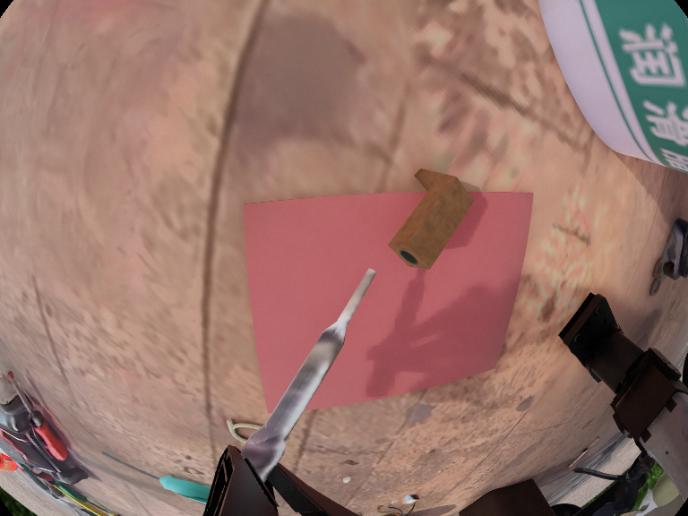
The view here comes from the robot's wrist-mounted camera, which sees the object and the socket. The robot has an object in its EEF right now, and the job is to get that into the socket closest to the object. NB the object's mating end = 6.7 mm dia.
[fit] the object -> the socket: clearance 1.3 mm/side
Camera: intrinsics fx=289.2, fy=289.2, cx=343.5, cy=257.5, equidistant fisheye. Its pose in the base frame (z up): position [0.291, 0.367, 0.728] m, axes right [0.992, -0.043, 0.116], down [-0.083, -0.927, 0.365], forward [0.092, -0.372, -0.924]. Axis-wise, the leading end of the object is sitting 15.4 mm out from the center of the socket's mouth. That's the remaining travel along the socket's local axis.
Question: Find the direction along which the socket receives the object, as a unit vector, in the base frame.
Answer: [0.69, 0.61, -0.38]
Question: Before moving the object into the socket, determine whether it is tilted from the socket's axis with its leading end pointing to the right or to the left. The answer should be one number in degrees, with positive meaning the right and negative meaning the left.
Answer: -8
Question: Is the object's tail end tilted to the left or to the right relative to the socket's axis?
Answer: right
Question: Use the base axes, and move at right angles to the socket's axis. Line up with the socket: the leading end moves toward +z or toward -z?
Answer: +z
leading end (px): (372, 270)
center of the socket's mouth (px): (408, 257)
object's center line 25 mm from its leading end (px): (344, 318)
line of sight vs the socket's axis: 71°
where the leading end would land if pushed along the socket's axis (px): (392, 244)
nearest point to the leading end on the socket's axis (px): (389, 283)
